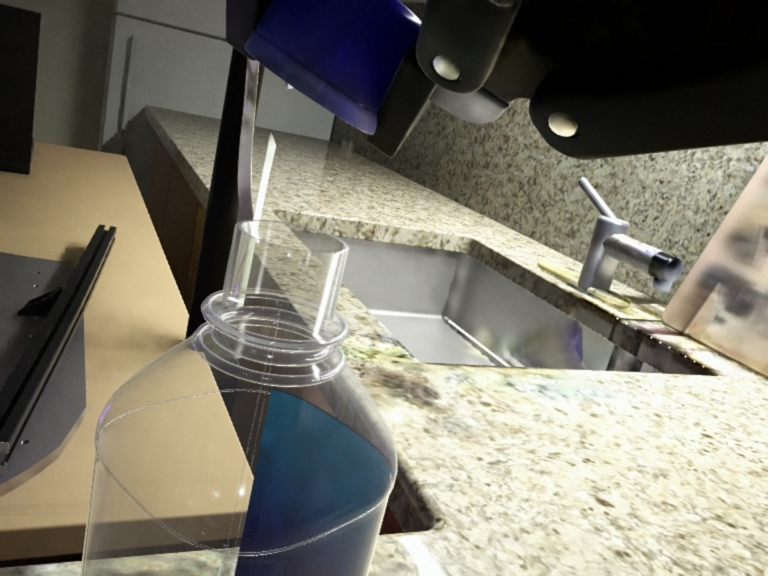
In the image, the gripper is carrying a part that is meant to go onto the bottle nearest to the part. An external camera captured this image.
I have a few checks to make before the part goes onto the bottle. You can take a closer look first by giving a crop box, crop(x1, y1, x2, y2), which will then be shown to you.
crop(10, 0, 450, 440)
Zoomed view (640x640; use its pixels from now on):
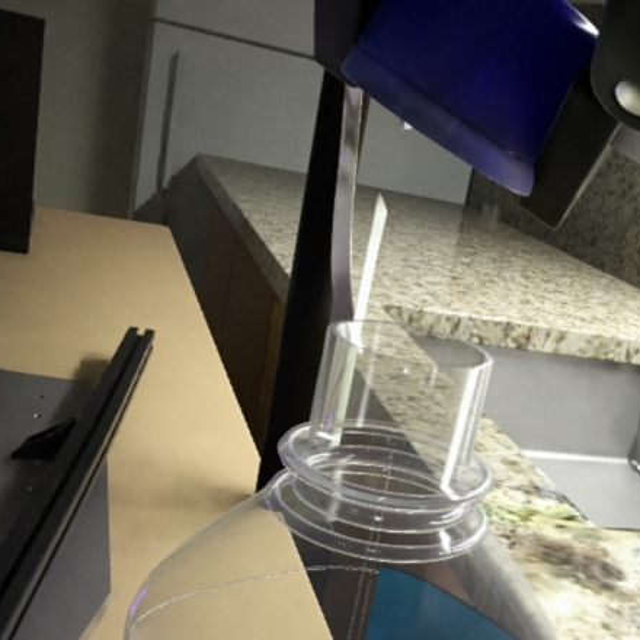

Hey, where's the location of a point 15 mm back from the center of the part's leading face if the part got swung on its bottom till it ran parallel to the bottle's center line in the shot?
[458, 22]

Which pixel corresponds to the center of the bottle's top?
[411, 343]

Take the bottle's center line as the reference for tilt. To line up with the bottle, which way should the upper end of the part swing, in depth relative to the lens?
Away from the lens

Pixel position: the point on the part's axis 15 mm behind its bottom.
[495, 39]

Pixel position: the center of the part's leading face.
[436, 134]

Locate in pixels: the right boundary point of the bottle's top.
[493, 359]

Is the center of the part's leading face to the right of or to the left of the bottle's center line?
left

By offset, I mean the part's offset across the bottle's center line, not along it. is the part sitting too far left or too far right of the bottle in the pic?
too far left

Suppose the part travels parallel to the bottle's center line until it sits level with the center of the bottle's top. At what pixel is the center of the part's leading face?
[396, 343]

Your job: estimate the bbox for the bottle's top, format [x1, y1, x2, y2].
[326, 319, 493, 369]

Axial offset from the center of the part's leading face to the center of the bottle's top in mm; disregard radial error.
30.6 mm

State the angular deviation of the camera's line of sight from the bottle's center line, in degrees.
76.9

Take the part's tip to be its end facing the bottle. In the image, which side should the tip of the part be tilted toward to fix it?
Right

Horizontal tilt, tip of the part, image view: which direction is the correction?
Right

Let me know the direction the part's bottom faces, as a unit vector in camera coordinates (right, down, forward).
[-0.56, 0.80, 0.24]
